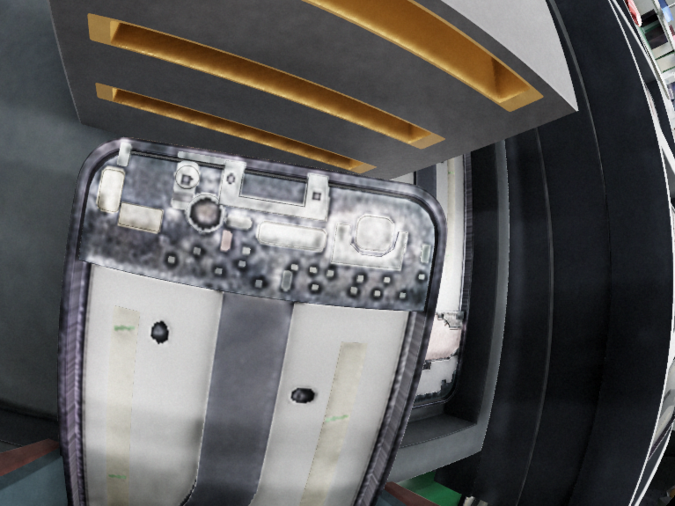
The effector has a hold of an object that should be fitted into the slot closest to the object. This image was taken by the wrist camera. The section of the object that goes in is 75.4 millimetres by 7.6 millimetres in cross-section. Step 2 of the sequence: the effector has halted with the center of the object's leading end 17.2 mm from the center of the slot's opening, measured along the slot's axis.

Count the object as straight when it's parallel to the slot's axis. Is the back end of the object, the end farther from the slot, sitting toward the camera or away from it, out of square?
Away from it
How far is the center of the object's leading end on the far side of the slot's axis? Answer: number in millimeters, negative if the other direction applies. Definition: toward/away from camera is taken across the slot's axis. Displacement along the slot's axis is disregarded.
0.6
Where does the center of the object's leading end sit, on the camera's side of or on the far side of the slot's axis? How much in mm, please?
far side, 0.6 mm
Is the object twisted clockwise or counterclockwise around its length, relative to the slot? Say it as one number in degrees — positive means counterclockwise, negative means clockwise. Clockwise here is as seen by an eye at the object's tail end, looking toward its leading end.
16
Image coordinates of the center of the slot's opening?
(286, 86)
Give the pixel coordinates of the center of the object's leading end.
(273, 163)
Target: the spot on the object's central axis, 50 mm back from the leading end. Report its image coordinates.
(234, 402)
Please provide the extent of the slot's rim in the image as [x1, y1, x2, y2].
[110, 19, 433, 143]
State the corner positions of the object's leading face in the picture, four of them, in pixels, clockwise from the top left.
(107, 133), (434, 187), (418, 190), (119, 141)
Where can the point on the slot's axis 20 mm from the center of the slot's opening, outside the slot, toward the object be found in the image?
(272, 176)
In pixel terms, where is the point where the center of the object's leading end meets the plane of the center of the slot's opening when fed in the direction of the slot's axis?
(285, 87)
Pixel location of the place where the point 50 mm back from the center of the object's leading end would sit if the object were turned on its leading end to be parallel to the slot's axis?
(230, 419)
